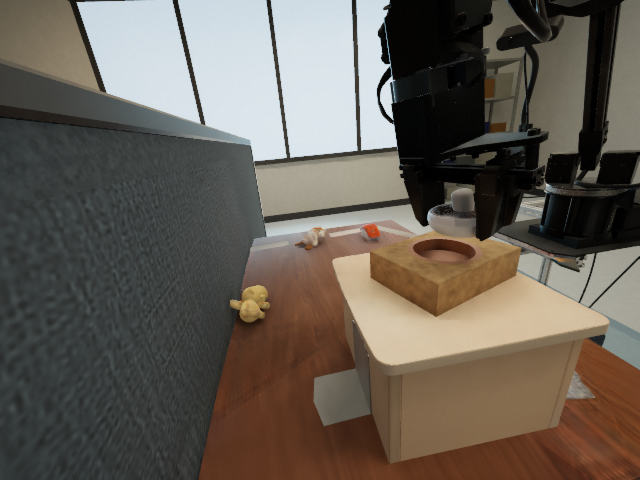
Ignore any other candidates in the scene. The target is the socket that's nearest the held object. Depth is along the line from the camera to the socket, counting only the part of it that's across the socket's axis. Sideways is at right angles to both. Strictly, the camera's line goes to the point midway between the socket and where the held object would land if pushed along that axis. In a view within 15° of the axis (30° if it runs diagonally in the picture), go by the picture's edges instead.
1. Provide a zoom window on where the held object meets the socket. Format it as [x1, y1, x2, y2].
[380, 160, 550, 330]
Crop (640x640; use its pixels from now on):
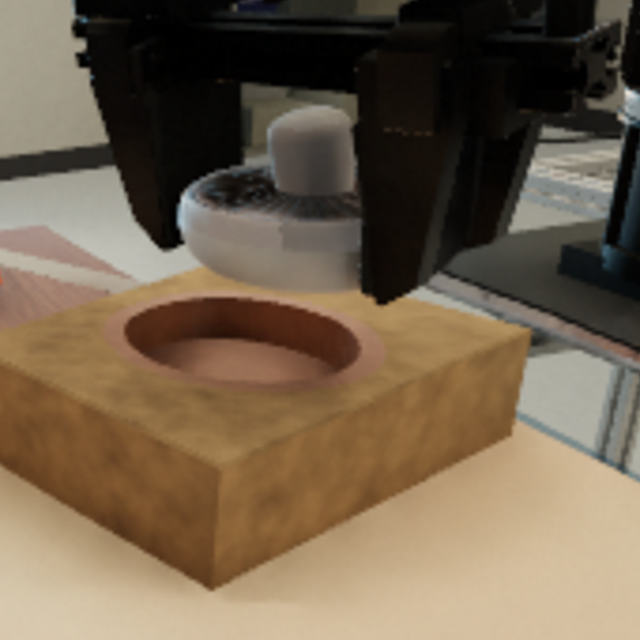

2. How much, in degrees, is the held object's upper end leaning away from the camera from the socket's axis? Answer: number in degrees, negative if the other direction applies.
-1

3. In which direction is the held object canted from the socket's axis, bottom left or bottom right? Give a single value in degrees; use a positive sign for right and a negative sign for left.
1

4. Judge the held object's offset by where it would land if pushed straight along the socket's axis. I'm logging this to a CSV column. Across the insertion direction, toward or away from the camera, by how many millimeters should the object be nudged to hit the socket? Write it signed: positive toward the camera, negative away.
-8.5

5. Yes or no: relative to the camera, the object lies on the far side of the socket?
No

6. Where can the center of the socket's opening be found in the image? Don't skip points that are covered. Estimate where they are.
(237, 335)

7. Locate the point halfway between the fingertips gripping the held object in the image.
(300, 255)

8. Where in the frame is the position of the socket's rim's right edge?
(362, 346)

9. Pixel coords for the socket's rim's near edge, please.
(231, 380)

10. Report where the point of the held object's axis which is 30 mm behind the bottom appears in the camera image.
(314, 123)

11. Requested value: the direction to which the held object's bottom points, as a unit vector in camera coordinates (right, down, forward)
[0.11, 0.93, 0.35]

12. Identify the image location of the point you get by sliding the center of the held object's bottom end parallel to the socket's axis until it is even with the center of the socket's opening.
(293, 355)

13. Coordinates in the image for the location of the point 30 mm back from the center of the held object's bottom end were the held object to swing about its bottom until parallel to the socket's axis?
(317, 122)
